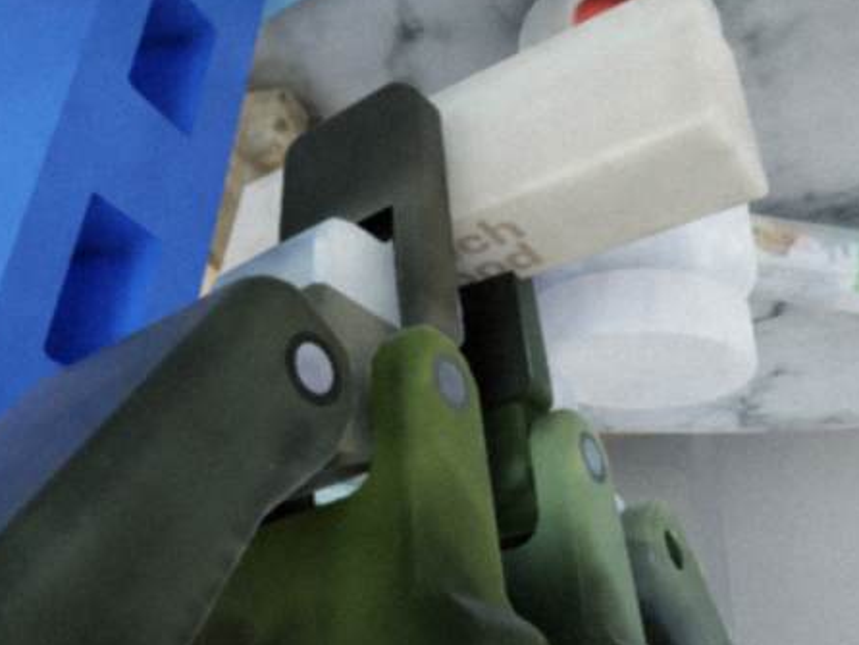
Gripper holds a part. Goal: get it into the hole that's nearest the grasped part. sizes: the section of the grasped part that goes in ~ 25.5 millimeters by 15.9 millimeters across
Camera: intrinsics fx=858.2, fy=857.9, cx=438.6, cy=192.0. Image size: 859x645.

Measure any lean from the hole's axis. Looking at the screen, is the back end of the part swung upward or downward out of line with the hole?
upward

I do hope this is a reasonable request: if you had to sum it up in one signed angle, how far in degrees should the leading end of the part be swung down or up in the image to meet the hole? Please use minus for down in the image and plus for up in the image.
+13°

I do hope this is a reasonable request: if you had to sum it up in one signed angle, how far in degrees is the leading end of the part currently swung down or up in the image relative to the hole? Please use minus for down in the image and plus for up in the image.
-13°

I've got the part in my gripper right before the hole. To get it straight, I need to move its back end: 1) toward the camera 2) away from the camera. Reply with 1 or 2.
2

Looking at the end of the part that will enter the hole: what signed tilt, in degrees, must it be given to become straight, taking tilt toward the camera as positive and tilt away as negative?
11°

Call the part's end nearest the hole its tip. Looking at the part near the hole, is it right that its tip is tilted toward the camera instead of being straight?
No

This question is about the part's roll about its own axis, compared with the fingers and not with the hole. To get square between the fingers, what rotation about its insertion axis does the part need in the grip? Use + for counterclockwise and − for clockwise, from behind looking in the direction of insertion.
6°

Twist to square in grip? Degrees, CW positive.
-6°

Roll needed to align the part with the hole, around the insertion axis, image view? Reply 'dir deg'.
ccw 9

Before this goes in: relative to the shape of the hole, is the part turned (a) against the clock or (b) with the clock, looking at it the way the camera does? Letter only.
b
